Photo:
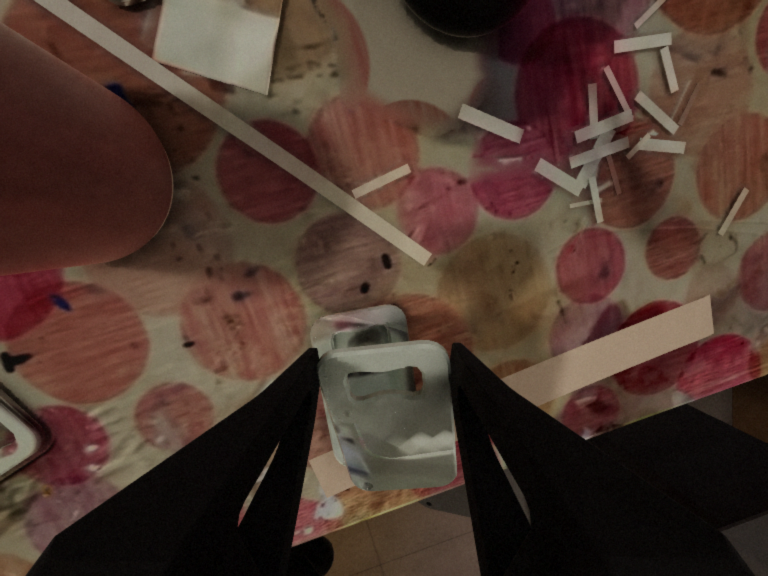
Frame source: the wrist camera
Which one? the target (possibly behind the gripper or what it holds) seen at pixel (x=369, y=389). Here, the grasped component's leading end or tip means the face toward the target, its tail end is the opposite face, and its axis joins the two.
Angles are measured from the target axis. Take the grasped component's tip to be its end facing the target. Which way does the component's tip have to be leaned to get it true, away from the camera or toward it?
Away
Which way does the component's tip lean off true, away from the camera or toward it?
Toward
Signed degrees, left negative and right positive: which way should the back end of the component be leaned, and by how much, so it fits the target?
+13°
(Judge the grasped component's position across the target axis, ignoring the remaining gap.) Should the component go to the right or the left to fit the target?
It should go to the left.
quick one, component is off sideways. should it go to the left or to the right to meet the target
to the left
